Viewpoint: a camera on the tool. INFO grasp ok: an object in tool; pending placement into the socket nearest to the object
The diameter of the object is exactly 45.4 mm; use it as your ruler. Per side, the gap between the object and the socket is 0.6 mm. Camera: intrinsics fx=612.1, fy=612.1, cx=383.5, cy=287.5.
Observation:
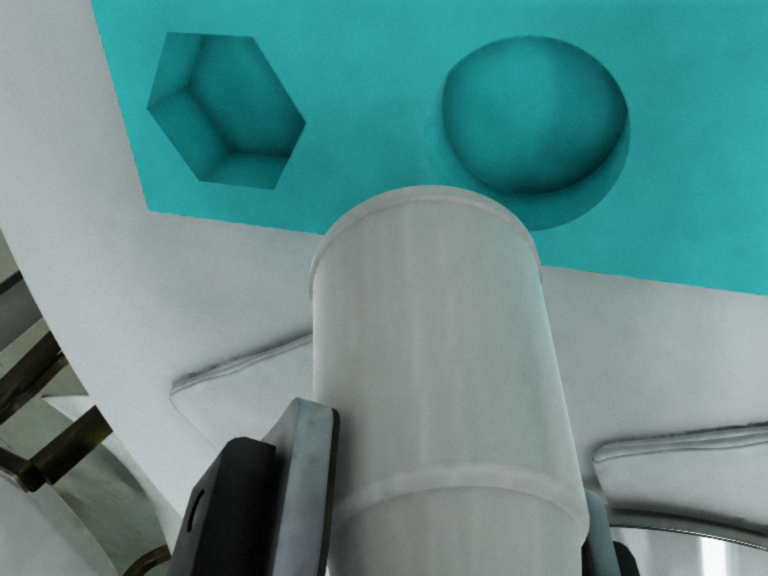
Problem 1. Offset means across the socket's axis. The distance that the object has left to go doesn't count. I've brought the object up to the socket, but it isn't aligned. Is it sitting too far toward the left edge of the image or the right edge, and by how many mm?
The left edge, 9.5 mm
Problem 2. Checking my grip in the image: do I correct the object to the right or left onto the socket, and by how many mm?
Right, 9.5 mm
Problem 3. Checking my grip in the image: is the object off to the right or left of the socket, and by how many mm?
Left, 9.5 mm
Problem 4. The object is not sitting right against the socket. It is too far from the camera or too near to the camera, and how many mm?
Too far from the camera, by 17.2 mm.
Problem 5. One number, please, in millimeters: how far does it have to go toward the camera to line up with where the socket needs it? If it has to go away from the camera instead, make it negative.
+17.2 mm
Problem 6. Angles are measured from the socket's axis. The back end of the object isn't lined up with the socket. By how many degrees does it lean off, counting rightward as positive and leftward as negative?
+18.0°
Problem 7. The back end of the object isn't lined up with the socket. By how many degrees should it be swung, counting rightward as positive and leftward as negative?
-18.0°
